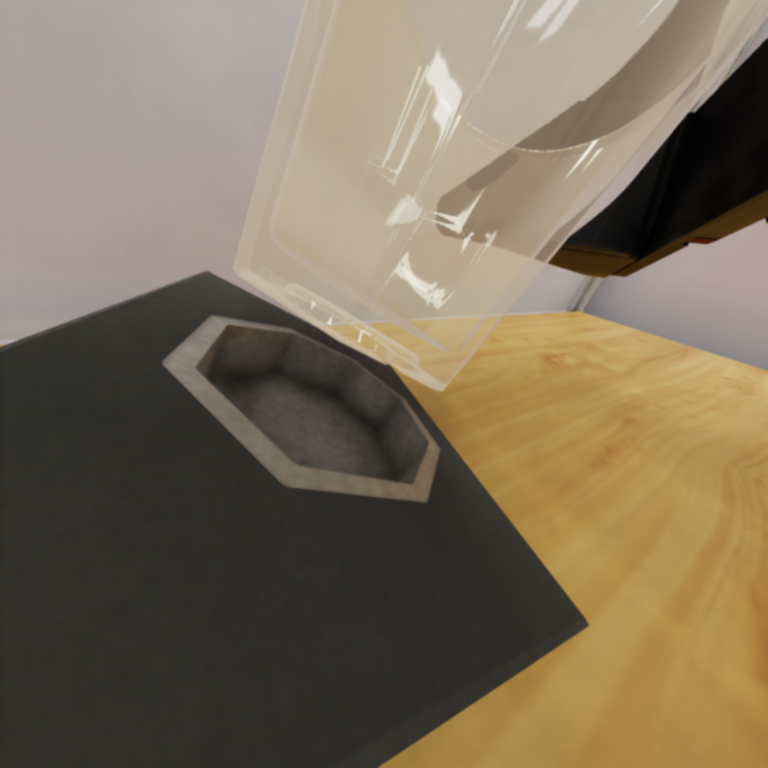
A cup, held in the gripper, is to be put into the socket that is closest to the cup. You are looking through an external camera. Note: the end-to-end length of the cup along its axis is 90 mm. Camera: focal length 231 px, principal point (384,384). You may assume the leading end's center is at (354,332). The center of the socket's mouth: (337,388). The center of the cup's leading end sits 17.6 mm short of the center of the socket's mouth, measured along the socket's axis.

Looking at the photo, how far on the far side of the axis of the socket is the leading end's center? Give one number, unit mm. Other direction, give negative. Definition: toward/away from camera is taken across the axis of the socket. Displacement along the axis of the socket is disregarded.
2.4
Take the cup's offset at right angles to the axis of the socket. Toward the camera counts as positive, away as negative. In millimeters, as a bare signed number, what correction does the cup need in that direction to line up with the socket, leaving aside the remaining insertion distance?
2.4
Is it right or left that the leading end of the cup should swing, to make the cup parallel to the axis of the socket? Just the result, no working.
Left
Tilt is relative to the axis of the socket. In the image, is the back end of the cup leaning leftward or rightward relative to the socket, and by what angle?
Leftward, 2°
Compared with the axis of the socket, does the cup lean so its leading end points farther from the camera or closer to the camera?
Closer
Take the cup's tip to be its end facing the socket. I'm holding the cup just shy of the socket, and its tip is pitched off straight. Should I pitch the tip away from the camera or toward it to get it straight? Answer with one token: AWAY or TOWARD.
AWAY
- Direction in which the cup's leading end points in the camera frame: [-0.51, 0.84, 0.20]
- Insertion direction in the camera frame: [-0.55, 0.79, 0.28]
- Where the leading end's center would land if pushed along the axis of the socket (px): (326,379)
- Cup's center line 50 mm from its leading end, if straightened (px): (459,157)
